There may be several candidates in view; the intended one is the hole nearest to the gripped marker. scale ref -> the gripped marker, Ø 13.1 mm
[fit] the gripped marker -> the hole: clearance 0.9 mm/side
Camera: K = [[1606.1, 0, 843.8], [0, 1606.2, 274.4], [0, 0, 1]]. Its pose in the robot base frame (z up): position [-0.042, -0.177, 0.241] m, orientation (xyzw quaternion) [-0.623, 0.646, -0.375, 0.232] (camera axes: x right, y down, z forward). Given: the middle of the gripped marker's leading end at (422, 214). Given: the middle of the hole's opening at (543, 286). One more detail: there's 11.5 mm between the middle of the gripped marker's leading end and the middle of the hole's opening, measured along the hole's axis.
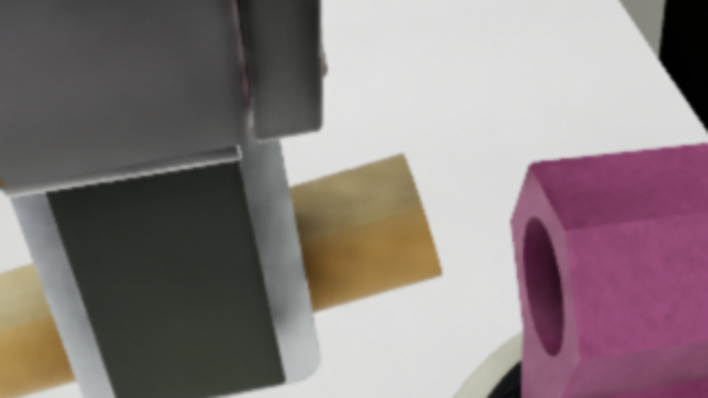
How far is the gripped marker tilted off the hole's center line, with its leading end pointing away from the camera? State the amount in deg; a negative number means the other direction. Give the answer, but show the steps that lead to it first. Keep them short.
If it were straight, the gripped marker would be seen about 79° from end-on
It's seen about 88° from end-on
Its back end leans 88 - 79 = 9° away from the camera, so its leading end points towards the camera
Final answer: -9
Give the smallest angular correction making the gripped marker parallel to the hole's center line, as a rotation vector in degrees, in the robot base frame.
[12, 4, 0]
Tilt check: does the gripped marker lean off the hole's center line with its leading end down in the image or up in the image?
up
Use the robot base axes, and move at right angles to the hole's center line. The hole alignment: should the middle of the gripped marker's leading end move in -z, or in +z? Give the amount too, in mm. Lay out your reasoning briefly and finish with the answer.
Move down in the image ≈ 9.0 mm, along [-0.61, -0.19, -0.77]
Move away from the camera ≈ 0.9 mm, along [0.73, 0.23, -0.64]
z: 9.0 × -0.77 + 0.9 × -0.64 = -7.5 mm
Final answer: 7.5 mm -z
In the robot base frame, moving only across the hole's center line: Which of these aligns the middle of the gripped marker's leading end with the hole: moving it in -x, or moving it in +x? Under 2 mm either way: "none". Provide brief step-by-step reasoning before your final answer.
Move down in the image ≈ 9.0 mm, along [-0.61, -0.19, -0.77]
Move away from the camera ≈ 0.9 mm, along [0.73, 0.23, -0.64]
x: 9.0 × -0.61 + 0.9 × 0.73 = -4.8 mm
Final answer: -x
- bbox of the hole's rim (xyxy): [523, 216, 564, 356]
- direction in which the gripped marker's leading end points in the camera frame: [0.91, -0.30, 0.27]
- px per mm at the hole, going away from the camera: 2.4
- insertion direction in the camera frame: [0.90, -0.14, 0.42]
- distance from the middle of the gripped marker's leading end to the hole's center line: 9.1 mm
